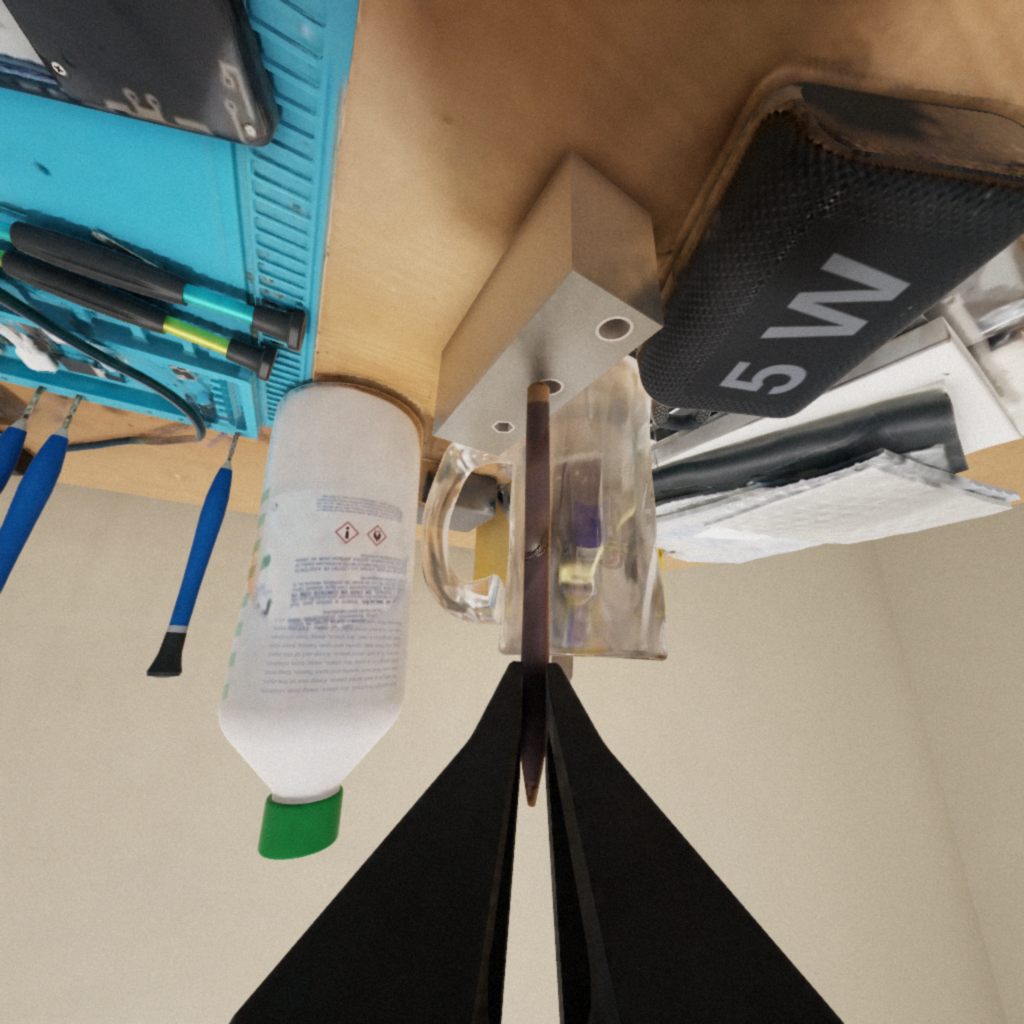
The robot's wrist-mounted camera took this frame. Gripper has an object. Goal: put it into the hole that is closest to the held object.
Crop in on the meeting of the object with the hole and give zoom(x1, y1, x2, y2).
zoom(470, 340, 580, 450)
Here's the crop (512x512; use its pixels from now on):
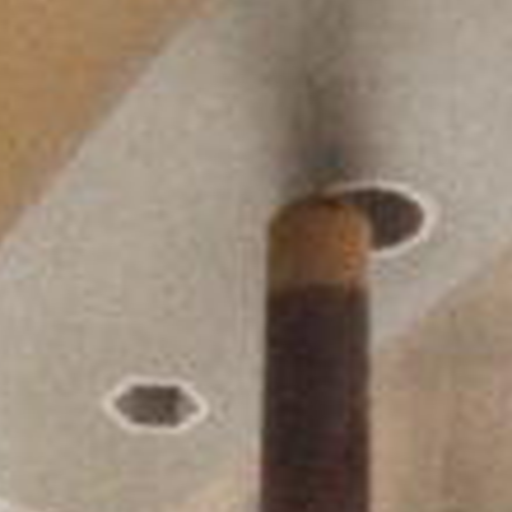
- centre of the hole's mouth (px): x=366, y=219
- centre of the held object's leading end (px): x=318, y=216
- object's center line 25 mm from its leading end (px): x=314, y=496
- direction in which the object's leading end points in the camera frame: [0.04, -0.92, 0.39]
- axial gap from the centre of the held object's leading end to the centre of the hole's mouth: 2 mm
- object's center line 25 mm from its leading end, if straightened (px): x=313, y=505
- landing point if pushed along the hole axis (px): x=318, y=195
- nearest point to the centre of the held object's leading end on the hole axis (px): x=365, y=240

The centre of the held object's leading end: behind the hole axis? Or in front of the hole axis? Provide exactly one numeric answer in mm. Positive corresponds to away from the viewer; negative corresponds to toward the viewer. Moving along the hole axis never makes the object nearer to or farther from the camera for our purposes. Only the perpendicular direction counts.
-3

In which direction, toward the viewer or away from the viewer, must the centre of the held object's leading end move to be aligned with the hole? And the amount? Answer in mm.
away, 3 mm

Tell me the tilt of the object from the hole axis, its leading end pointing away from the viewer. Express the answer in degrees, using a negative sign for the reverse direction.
3

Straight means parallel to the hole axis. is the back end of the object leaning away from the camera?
no

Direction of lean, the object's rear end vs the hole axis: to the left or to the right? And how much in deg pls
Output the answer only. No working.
0 degrees
